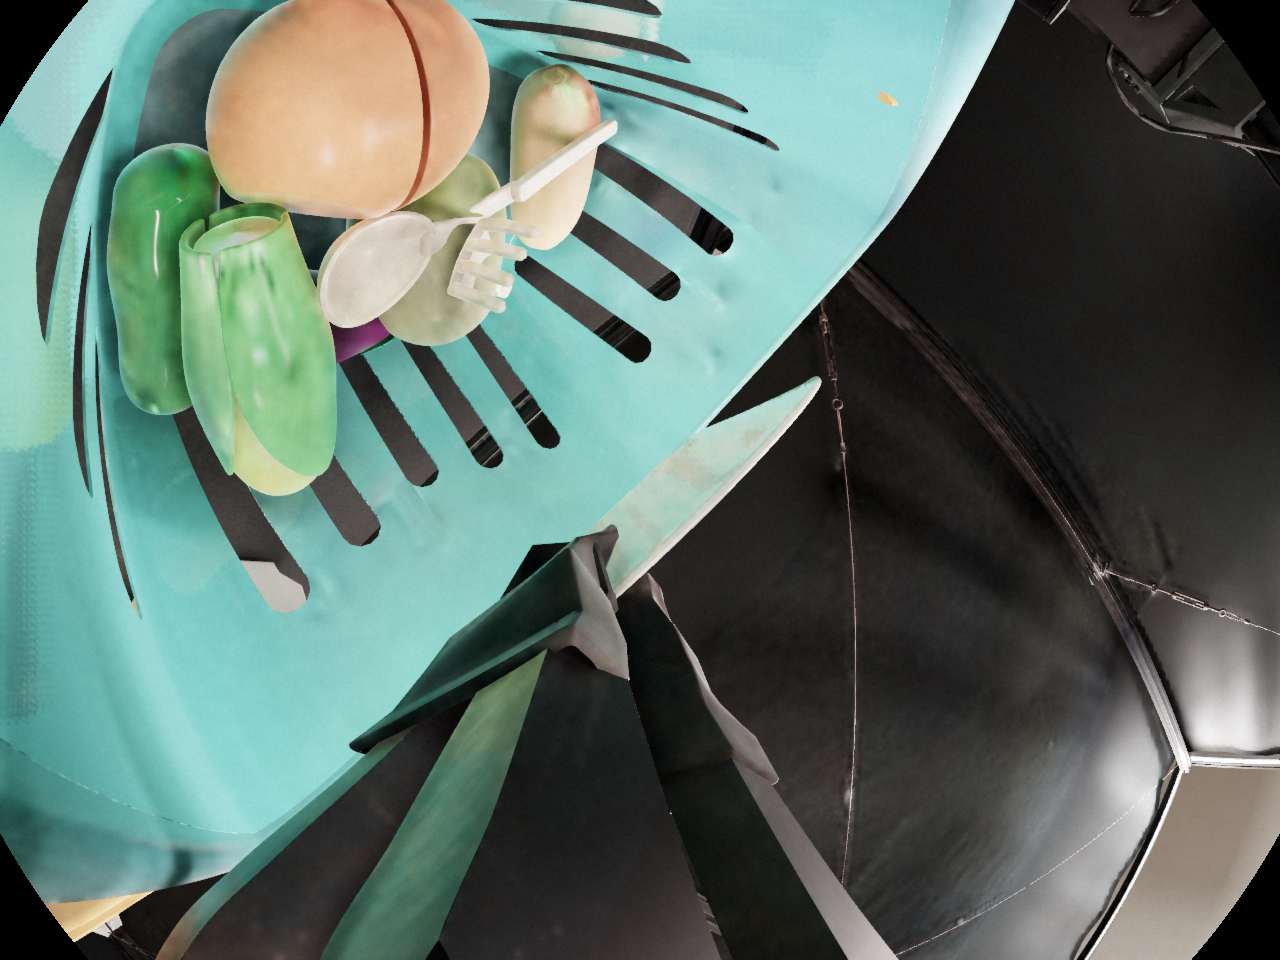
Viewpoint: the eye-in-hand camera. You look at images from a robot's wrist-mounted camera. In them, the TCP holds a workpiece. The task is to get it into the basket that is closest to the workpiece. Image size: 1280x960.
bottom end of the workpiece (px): (619, 507)
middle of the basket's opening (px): (653, 431)
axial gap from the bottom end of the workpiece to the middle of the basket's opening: 7 mm
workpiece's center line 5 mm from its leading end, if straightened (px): (636, 523)
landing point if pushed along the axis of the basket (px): (596, 485)
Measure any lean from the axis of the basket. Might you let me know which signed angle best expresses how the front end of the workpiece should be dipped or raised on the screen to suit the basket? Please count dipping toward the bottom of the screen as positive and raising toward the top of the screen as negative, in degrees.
+3°
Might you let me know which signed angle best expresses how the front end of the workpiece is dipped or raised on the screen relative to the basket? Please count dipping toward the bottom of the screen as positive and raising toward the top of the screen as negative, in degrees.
-3°
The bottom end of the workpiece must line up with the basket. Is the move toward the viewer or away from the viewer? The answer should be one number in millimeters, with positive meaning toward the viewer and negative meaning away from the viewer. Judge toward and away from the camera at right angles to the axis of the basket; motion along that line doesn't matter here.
-11
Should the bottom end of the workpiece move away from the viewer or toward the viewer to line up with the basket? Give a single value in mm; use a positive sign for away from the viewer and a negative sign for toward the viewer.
11
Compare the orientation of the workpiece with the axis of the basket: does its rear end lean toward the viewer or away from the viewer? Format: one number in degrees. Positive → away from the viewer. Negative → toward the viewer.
0
